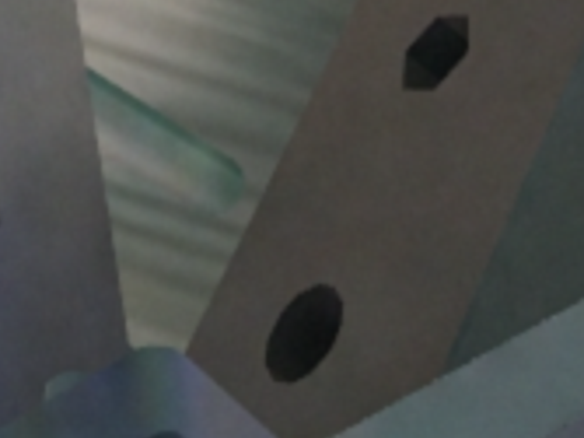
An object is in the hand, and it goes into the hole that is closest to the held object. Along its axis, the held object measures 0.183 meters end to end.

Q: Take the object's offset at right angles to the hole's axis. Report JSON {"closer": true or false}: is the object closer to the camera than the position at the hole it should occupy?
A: {"closer": false}
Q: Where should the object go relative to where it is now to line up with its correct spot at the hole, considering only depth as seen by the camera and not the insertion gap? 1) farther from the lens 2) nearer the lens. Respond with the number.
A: 2
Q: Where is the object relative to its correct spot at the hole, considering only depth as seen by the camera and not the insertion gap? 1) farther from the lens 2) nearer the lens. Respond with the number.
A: 1
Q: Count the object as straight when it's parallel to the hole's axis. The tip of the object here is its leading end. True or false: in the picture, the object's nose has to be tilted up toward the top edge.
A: False
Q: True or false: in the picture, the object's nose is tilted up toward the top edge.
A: True
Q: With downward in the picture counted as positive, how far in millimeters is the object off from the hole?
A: -6.8 mm
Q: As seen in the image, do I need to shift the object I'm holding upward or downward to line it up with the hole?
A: downward
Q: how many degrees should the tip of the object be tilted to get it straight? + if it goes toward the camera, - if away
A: +23.0°
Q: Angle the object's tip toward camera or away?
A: toward
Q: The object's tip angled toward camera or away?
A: away
